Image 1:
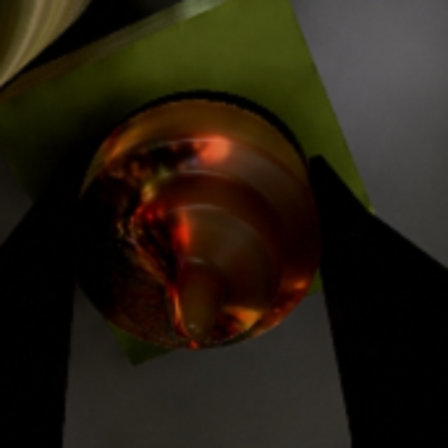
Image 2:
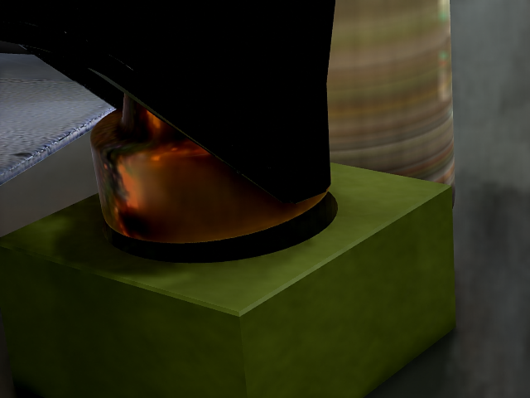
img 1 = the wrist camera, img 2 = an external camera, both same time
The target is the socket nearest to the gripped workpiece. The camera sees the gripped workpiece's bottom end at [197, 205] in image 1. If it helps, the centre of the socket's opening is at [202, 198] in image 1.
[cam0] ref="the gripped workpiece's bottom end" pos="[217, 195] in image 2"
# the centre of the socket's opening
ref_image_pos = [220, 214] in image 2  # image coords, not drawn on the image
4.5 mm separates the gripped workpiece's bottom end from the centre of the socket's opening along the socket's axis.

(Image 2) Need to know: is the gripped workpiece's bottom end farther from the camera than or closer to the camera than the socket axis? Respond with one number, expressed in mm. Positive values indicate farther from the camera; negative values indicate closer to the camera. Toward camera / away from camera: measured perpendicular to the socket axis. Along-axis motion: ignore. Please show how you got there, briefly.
Image 2: leading end at [217, 195], socket at [220, 214]
Image 1: leading end at [197, 205], socket at [202, 198]
Let g be the gap along the axis, d the offset away from image 2's camera, and s the offset to the right in image 2
s ≈ -0.2 mm
In image 2 it looks 4.7 mm out along the axis: 0.93 g + 0.37 d = 4.7
In image 1 it looks -1.2 mm across the axis (right is positive): -0.91 d + 0.41 s = -1.2
Solving: g = 4.6 mm, d = 1.2 mm
=> 1.2

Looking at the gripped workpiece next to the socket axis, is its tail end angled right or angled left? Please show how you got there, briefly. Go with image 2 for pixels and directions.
Leading end at [217, 195]
10 mm back along its center line: [211, 158]
If it were straight, that would be at [213, 157]
The difference has a component of 2.5 px left
At about 4.08 px/mm, that's 2.5 / 4.08 = 0.6 mm
Its tail end leans asin(0.6 / 10) = 3° that way, so its leading end points right
=> left

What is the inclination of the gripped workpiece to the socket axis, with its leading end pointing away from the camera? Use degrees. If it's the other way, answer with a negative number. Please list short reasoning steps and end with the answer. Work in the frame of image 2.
If it were straight, the gripped workpiece would be seen about 69° from end-on
It's seen about 69° from end-on
Its tail end leans 69 - 69 = 0°
=> 0
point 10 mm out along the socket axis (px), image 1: [202, 215]
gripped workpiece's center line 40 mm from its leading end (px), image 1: [196, 308]
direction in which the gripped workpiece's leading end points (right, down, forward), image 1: [-0.05, -0.38, 0.92]
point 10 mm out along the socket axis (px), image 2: [216, 176]
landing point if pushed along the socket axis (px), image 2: [219, 212]
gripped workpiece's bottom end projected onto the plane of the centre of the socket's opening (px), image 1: [197, 197]
